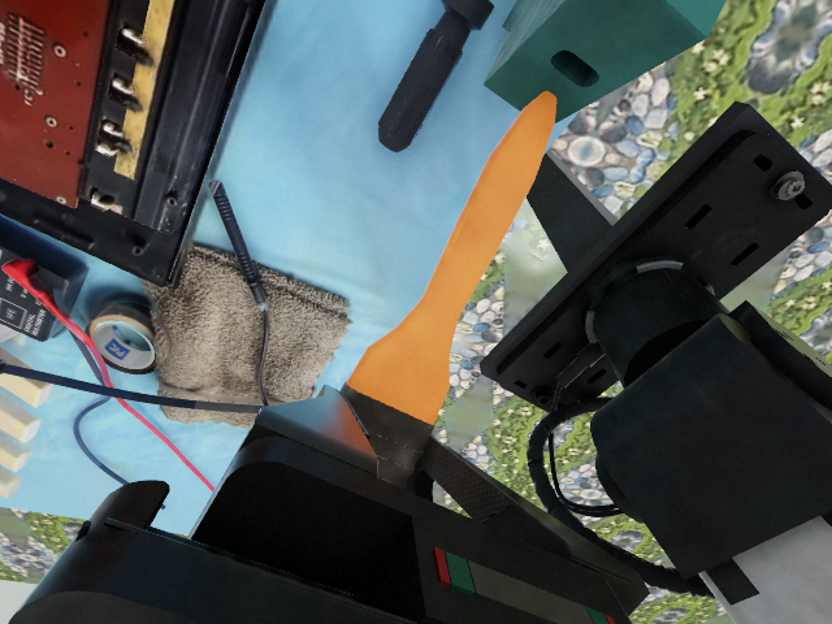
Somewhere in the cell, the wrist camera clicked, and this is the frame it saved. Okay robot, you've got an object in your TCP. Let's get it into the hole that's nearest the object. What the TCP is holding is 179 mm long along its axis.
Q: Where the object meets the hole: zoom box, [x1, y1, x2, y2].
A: [400, 0, 700, 300]
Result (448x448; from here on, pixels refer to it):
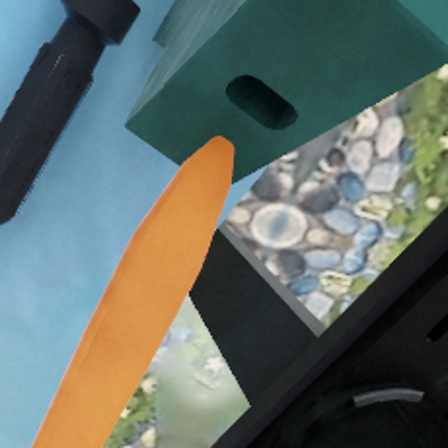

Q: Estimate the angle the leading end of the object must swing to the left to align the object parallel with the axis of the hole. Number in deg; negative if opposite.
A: 0

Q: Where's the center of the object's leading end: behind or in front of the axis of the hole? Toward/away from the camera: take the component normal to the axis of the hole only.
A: Behind

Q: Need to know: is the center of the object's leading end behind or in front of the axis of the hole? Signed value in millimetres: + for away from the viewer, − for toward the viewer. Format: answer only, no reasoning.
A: 7.0

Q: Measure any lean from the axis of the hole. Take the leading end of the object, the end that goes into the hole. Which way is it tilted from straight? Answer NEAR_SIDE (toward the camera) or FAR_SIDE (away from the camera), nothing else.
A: FAR_SIDE

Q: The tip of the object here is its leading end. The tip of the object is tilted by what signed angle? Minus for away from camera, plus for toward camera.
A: -2°

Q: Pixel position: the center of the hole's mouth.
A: (261,103)

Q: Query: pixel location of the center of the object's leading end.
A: (222,145)

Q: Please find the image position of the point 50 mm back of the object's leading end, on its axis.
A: (121,340)

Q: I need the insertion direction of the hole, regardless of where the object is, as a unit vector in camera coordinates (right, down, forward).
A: [0.46, -0.89, 0.01]

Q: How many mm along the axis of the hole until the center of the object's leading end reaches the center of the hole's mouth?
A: 7.5 mm

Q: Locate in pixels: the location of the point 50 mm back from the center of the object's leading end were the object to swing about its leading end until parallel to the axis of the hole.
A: (120,341)

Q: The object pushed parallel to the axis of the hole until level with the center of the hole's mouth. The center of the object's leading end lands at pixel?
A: (237,116)
